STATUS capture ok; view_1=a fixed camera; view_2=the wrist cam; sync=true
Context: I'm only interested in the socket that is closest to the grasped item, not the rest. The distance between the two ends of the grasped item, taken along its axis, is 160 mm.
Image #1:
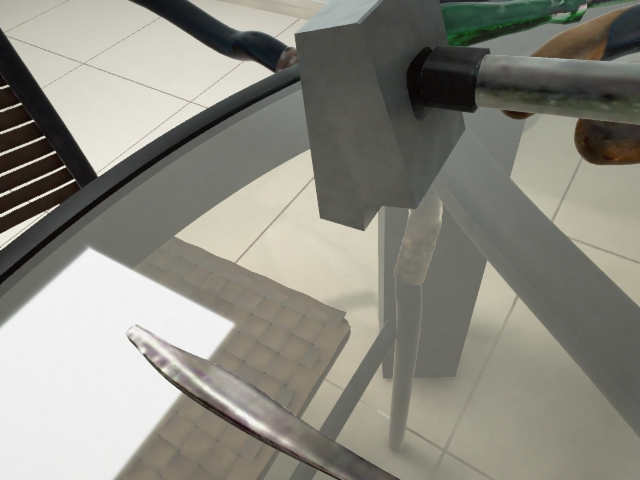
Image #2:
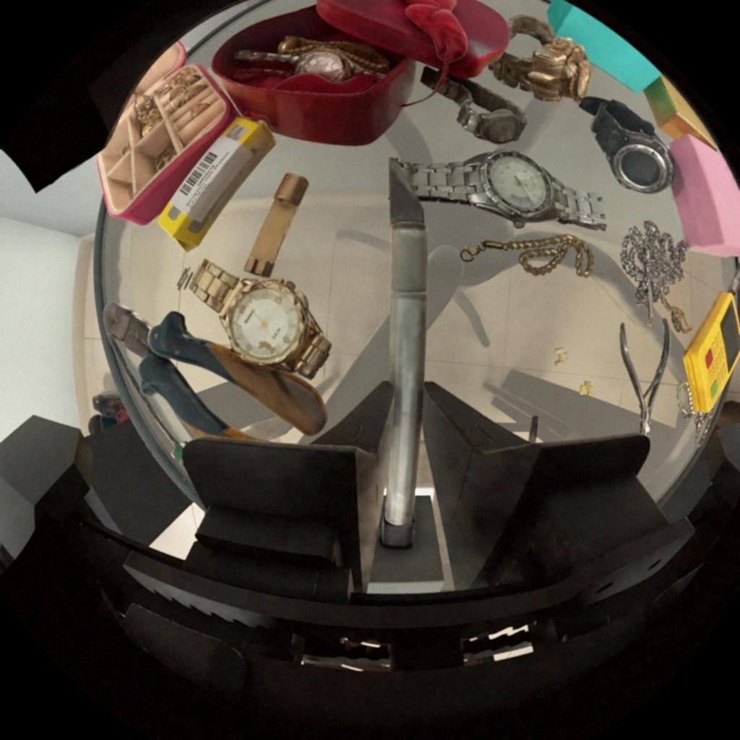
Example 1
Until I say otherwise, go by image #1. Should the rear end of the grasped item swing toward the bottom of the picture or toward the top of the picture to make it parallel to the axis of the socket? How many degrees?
9 degrees up
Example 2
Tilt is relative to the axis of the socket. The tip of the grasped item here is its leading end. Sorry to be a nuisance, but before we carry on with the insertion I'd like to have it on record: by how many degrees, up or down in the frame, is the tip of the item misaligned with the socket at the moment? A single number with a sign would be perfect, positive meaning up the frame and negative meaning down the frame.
+9°
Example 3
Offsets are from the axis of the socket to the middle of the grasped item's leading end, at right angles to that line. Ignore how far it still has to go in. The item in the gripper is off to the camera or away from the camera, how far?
To the camera, 0.9 mm.
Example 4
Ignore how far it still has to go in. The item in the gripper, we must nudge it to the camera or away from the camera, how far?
Away from the camera, 0.9 mm.
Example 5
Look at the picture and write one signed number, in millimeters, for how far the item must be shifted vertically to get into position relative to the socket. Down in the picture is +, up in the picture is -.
+1.8 mm
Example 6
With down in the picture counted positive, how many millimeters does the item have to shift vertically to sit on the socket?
1.8 mm
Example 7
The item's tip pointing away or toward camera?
toward
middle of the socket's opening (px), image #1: (424, 84)
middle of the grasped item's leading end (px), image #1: (428, 76)
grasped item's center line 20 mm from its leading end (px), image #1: (505, 83)
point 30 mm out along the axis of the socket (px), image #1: (540, 75)
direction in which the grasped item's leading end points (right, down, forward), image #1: [-0.85, -0.24, 0.47]
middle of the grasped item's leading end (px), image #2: (397, 536)
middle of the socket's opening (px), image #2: (397, 535)
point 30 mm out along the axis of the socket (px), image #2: (403, 497)
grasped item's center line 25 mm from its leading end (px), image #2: (400, 498)
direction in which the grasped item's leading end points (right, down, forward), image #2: [0.00, 0.97, 0.25]
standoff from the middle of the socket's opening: 0.18 cm
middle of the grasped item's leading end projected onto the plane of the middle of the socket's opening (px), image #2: (396, 538)
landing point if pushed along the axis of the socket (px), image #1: (422, 77)
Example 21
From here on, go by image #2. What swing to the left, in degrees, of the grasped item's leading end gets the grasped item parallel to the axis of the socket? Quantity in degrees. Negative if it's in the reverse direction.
+3
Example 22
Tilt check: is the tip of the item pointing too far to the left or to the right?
right
